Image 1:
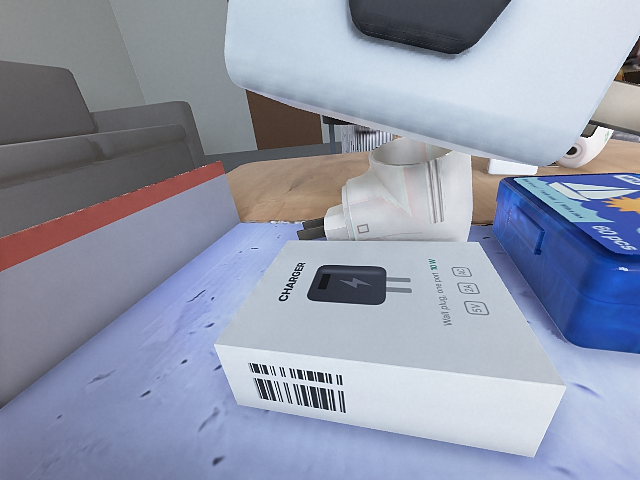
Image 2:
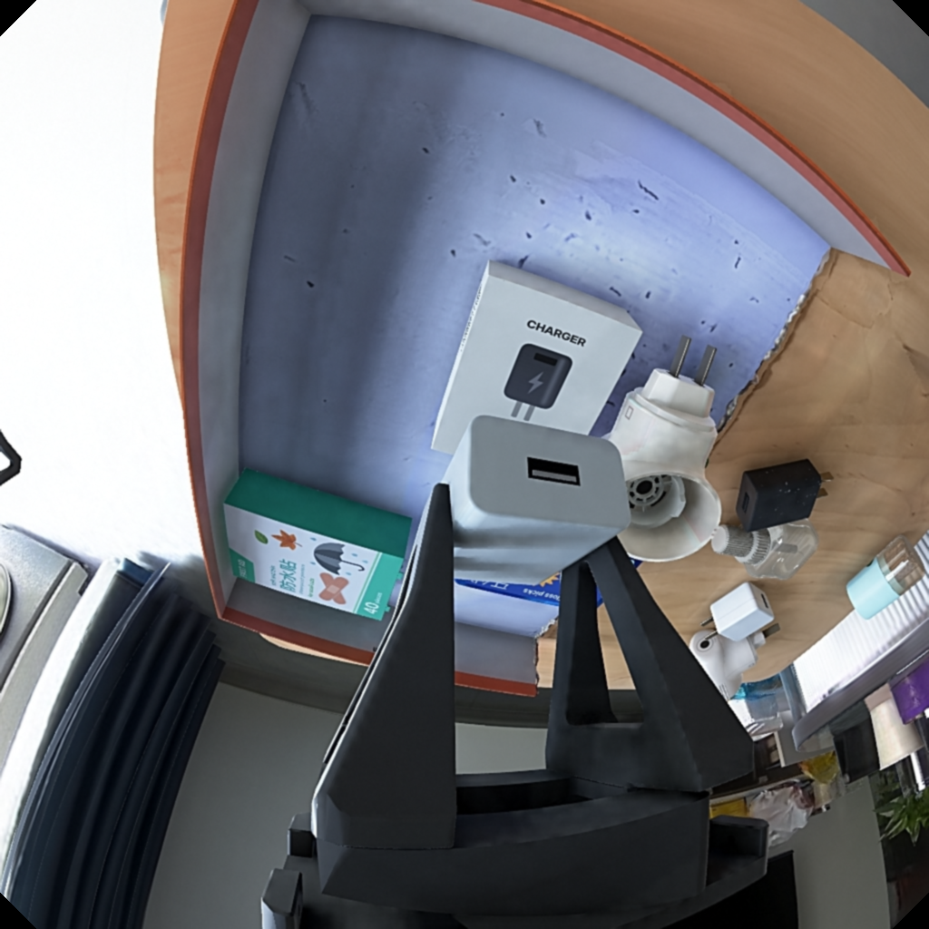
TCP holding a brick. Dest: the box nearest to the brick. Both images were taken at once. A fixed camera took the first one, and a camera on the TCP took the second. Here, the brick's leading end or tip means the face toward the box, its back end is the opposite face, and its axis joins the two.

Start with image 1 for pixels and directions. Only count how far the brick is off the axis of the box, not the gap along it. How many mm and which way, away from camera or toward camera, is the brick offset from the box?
6.9 mm toward the camera.

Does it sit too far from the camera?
No.

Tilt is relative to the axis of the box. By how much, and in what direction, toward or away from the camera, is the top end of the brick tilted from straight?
7° away from the camera

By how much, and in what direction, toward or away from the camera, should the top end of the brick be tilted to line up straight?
7° toward the camera

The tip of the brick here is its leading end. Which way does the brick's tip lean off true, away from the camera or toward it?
Toward

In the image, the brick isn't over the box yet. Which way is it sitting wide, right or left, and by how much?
Right, 2.9 mm

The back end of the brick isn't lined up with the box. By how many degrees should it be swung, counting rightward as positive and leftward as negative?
-19°

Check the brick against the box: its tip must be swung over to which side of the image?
Right

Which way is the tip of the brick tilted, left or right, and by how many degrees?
Left, 19 degrees
